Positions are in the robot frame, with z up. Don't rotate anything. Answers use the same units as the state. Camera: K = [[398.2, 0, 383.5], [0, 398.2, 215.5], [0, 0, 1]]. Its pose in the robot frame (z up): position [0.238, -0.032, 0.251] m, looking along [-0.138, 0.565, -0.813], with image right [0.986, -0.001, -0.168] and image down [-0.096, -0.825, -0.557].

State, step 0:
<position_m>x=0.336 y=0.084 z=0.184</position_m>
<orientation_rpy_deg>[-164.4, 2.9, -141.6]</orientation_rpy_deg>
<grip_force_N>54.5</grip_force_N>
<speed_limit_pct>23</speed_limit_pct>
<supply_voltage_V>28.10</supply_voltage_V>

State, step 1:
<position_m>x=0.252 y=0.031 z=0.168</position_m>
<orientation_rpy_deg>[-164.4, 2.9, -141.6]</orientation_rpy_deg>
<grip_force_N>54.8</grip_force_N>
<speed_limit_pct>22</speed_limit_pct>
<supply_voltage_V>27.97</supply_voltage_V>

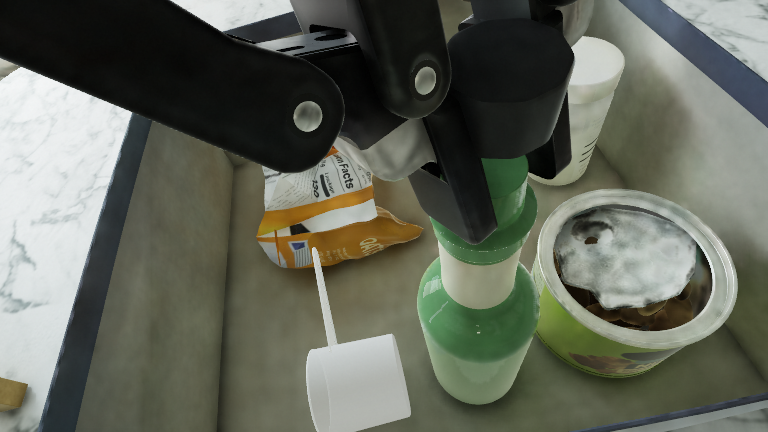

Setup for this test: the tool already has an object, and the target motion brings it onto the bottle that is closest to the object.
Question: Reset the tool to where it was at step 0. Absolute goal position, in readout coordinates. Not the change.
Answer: x=0.336 y=0.084 z=0.184
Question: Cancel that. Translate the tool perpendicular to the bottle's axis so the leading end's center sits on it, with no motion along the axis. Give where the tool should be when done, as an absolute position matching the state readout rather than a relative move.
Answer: x=0.250 y=0.031 z=0.168
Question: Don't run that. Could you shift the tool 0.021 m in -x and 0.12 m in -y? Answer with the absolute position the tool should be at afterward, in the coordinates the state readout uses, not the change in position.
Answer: x=0.231 y=-0.089 z=0.168
